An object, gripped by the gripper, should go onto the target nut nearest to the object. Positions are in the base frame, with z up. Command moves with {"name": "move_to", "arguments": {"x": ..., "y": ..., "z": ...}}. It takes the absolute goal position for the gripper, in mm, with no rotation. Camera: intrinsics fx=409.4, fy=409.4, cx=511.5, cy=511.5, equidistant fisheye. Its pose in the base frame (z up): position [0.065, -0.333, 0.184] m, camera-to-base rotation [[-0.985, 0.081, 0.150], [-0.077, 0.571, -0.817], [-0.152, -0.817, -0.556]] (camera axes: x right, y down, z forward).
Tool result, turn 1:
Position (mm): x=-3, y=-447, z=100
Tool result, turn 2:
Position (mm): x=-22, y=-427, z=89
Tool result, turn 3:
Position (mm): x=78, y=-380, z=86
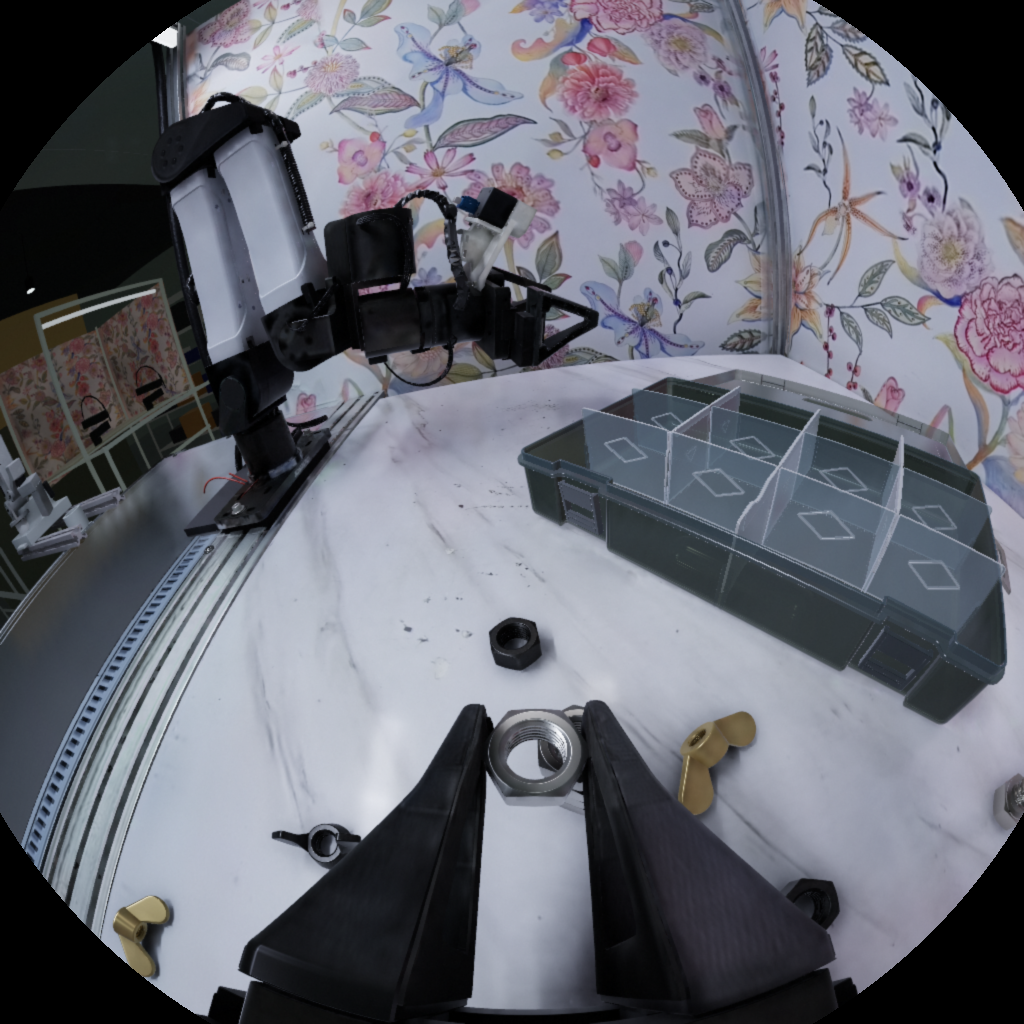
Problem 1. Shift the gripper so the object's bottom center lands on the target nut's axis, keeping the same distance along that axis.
{"name": "move_to", "arguments": {"x": 67, "y": -392, "z": 86}}
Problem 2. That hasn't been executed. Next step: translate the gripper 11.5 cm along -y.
{"name": "move_to", "arguments": {"x": 78, "y": -495, "z": 86}}
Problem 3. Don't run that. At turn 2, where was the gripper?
x=-22, y=-427, z=89
